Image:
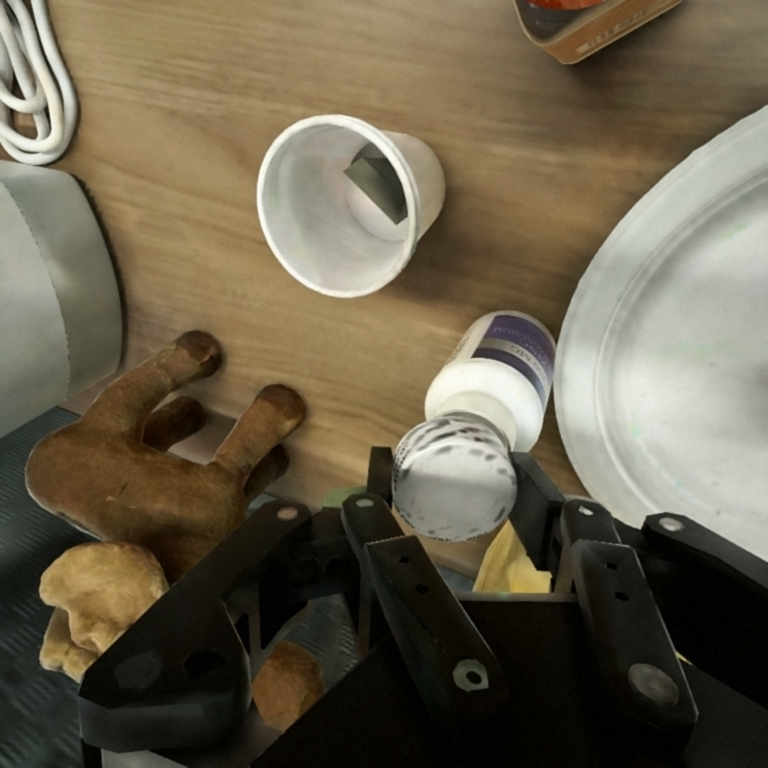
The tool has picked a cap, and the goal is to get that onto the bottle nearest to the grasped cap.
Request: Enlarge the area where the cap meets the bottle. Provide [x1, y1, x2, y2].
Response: [370, 360, 560, 550]
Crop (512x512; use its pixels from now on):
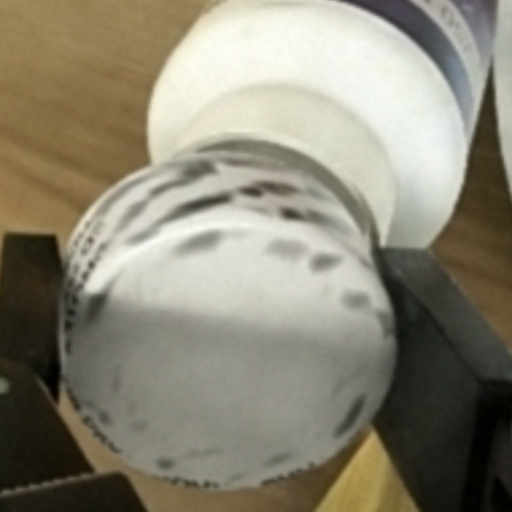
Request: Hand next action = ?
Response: Swing the cap's back end 20° left and 12° away from the camera, pivoting on its leading end. Move the cap 3.2 mm right and 1.6 mm towards the camera. Then slide it straight on.
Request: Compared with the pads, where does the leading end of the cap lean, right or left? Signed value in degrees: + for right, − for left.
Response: 1
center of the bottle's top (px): (261, 232)
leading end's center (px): (212, 280)
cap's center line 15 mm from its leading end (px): (227, 351)
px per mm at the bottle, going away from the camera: 6.0
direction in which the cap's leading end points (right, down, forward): [0.00, -0.40, 0.92]
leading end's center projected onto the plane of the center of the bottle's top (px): (235, 230)
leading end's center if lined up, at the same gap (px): (239, 282)
